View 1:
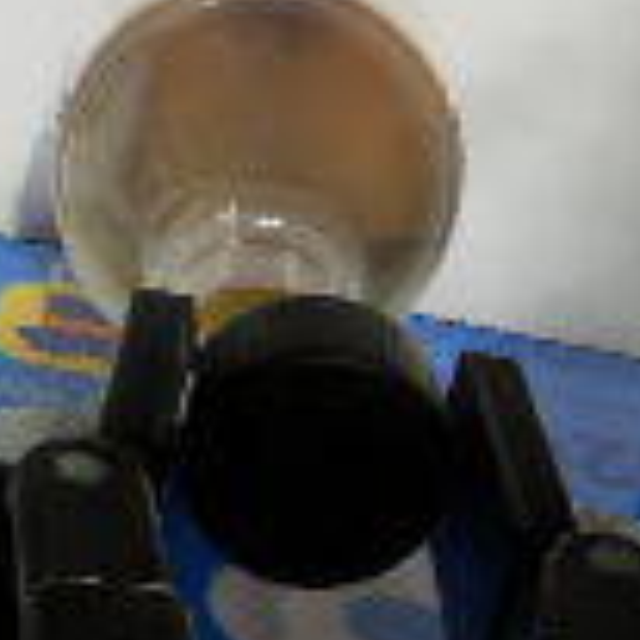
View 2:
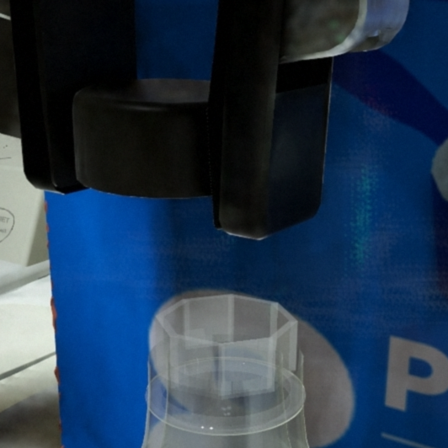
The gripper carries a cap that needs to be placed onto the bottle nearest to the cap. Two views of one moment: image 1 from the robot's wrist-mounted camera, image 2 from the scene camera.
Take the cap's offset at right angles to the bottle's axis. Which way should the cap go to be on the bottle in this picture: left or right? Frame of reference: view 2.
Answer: right
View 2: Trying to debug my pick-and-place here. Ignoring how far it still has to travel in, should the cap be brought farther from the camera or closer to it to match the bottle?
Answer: Farther
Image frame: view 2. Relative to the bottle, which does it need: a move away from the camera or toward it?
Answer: away
